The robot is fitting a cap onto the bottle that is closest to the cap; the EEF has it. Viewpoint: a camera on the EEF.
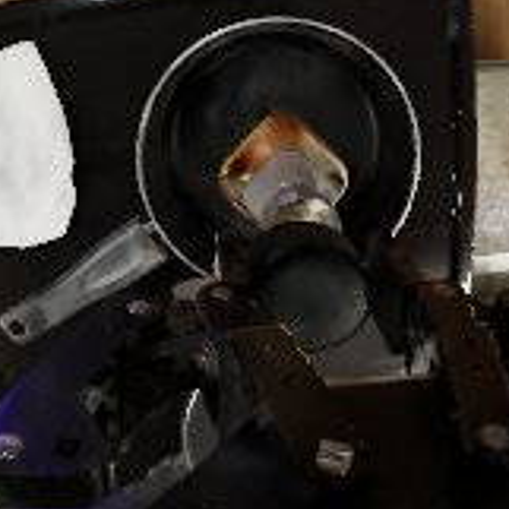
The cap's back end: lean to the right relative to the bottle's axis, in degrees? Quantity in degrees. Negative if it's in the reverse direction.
0
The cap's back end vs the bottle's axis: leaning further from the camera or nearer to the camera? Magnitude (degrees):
5 degrees further
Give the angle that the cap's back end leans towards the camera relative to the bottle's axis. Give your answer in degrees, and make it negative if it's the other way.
-5
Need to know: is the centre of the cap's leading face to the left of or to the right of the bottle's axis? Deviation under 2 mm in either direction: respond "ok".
left
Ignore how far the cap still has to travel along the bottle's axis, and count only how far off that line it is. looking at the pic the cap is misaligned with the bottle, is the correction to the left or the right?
to the right
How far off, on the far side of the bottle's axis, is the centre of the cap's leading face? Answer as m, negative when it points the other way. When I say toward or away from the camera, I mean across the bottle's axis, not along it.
-0.0118
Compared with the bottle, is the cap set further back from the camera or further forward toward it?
Further forward
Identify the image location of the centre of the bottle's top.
(303, 232)
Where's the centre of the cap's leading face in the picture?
(301, 274)
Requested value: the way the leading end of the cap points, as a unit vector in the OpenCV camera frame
[-0.01, -0.37, 0.93]
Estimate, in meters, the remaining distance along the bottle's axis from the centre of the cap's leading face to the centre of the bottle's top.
Can't tell exactly from this far: probably 0.0530 to 0.0780 m. A closer look would settle it.
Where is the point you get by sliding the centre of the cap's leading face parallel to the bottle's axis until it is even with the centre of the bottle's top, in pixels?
(284, 211)
